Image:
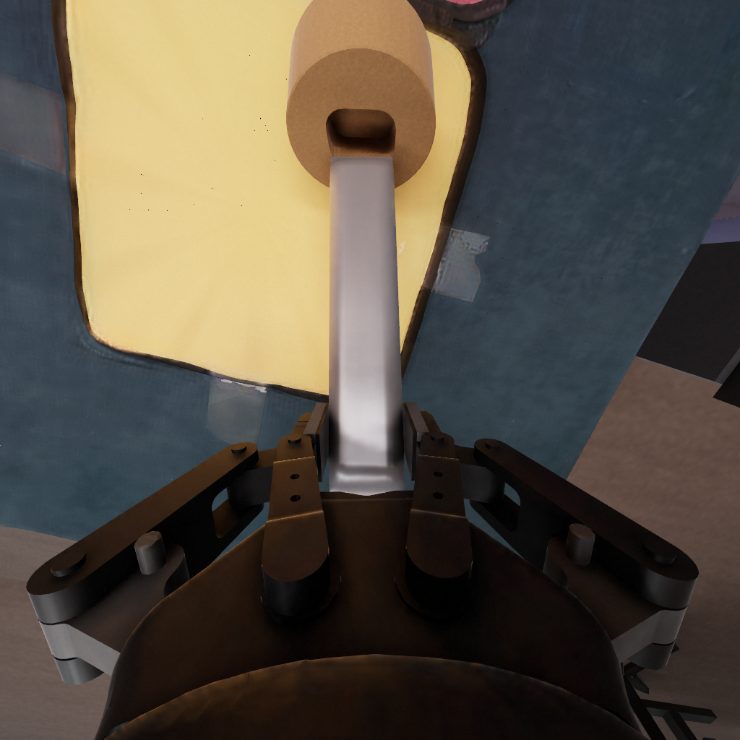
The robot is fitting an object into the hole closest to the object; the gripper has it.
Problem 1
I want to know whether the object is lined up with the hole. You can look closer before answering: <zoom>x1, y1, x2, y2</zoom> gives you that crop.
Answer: <zoom>150, 70, 480, 400</zoom>
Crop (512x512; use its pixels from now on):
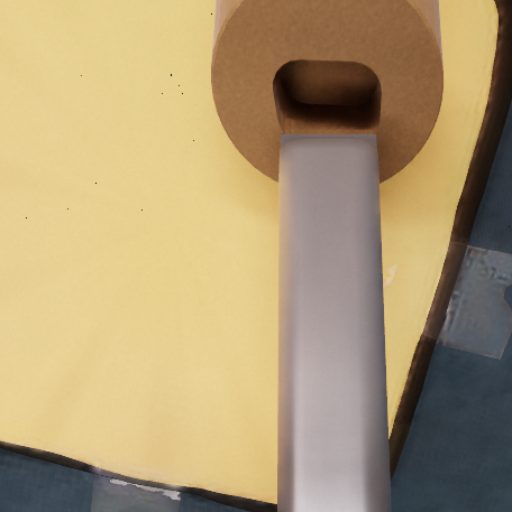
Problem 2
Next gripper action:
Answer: Swing the object's back end 3° toward the viewer, pivoting on its leading end. Shift the object 10 mm toward the viewer. Then slide it straight in.
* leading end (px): (329, 133)
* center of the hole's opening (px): (328, 107)
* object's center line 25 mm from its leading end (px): (329, 192)
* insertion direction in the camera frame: [0.00, -0.98, 0.22]
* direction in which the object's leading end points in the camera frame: [-0.02, -0.99, 0.16]
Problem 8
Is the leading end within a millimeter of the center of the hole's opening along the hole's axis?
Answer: yes
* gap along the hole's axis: 0 mm
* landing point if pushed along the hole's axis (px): (329, 133)
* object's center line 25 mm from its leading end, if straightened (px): (328, 189)
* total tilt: 3°
